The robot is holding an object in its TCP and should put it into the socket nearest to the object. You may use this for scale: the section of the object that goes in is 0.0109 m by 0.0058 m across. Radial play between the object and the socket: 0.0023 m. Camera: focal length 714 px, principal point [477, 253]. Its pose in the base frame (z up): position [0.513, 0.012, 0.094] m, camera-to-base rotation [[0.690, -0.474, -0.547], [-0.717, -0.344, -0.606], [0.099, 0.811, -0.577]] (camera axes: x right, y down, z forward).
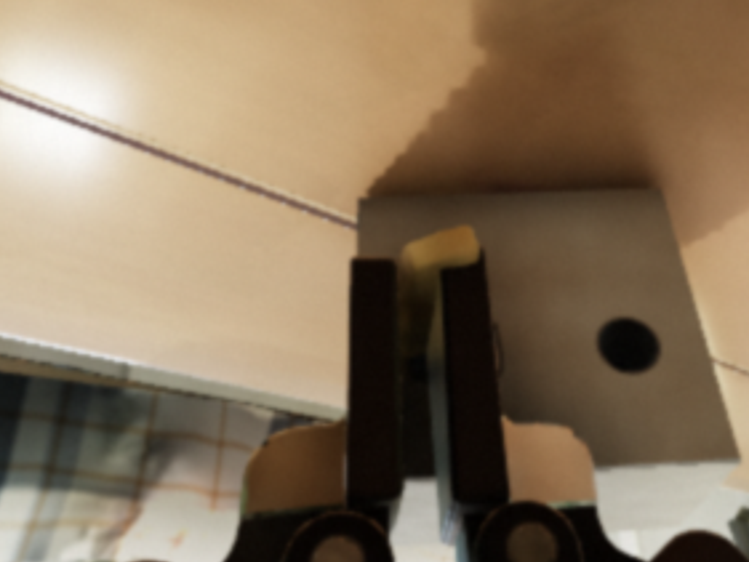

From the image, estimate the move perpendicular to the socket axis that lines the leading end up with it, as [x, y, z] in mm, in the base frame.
[3.2, -3.6, 1.2]
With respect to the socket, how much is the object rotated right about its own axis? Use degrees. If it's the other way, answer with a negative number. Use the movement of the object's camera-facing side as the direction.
17.7
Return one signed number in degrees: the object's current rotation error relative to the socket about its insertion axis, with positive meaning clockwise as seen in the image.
-17.7
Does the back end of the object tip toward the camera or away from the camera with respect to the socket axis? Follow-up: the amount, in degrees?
away, 3.7°
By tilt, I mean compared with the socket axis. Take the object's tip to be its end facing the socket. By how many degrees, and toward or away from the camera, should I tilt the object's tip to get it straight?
3.7 degrees, away from the camera.
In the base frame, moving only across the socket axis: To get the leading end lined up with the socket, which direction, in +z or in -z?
+z
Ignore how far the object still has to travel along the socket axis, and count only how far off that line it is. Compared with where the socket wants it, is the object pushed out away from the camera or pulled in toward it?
Pushed out
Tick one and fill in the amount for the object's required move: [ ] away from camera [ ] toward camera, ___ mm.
Toward camera, 1 mm
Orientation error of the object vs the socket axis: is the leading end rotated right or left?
left
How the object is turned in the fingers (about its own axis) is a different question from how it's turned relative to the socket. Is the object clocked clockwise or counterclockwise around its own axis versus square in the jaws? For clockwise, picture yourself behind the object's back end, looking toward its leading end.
counterclockwise
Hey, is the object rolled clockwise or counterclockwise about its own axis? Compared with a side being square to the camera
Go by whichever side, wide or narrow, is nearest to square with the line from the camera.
counterclockwise
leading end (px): [424, 344]
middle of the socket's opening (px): [452, 353]
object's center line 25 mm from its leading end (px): [441, 252]
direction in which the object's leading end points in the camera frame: [-0.15, 0.63, 0.76]
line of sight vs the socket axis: 27.6°
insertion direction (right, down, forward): [-0.04, 0.58, 0.81]
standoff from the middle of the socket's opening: 2 mm
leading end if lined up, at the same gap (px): [453, 348]
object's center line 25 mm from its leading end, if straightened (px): [420, 260]
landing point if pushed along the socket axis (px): [424, 349]
